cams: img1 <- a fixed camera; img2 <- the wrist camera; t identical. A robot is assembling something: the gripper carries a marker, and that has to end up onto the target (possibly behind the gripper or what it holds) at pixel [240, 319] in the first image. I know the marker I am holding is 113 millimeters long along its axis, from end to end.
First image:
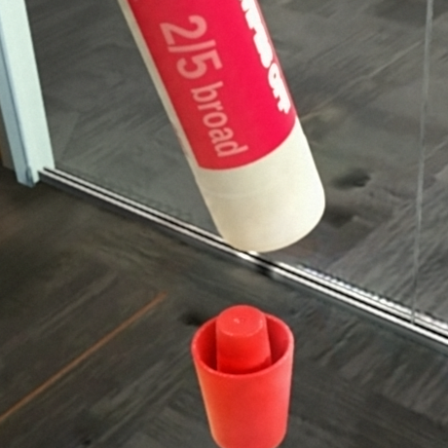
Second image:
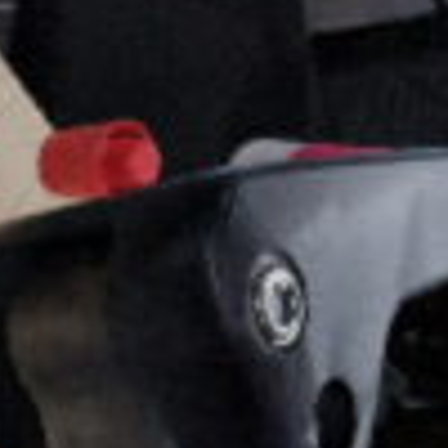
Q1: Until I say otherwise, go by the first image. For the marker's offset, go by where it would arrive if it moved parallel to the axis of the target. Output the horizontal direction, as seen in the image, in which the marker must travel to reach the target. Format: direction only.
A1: left
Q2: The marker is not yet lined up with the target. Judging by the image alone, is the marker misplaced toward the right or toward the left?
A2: Toward the right
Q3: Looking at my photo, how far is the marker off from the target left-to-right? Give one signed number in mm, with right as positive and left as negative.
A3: +7 mm
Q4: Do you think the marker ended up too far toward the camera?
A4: Yes
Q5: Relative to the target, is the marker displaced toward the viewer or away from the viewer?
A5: Toward the viewer
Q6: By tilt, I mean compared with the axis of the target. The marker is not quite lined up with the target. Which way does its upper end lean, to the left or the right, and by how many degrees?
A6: To the left, 14.9°
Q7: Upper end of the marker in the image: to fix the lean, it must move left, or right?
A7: right
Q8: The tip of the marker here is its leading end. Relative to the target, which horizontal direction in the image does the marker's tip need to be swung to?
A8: Left
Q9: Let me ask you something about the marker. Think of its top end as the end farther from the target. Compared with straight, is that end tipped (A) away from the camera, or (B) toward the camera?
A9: B
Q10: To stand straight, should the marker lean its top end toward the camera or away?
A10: away
